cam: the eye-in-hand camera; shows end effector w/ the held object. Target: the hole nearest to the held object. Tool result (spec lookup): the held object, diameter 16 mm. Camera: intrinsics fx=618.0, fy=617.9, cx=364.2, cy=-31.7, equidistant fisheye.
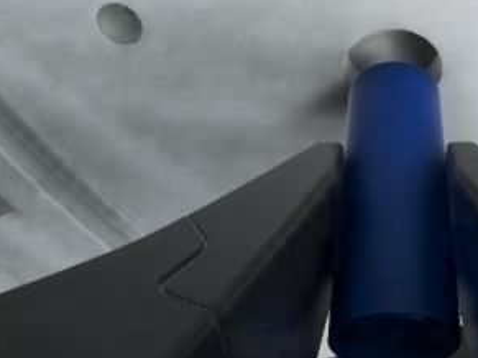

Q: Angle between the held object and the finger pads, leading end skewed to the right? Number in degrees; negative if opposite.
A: 0

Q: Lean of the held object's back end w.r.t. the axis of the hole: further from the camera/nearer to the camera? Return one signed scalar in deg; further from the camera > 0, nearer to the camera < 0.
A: -1

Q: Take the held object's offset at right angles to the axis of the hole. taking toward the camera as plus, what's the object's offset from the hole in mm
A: -4.3 mm

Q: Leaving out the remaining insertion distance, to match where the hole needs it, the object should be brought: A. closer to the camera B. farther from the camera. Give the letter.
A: A
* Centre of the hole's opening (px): (392, 70)
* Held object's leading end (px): (394, 96)
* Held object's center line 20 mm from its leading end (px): (394, 178)
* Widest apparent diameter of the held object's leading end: 91 px
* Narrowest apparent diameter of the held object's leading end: 69 px
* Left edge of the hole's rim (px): (342, 71)
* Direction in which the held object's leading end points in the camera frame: [0.03, -0.46, 0.89]
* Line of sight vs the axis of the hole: 38°
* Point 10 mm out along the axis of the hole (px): (392, 108)
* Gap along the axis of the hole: 1.8 mm
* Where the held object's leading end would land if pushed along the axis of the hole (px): (394, 89)
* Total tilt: 1°
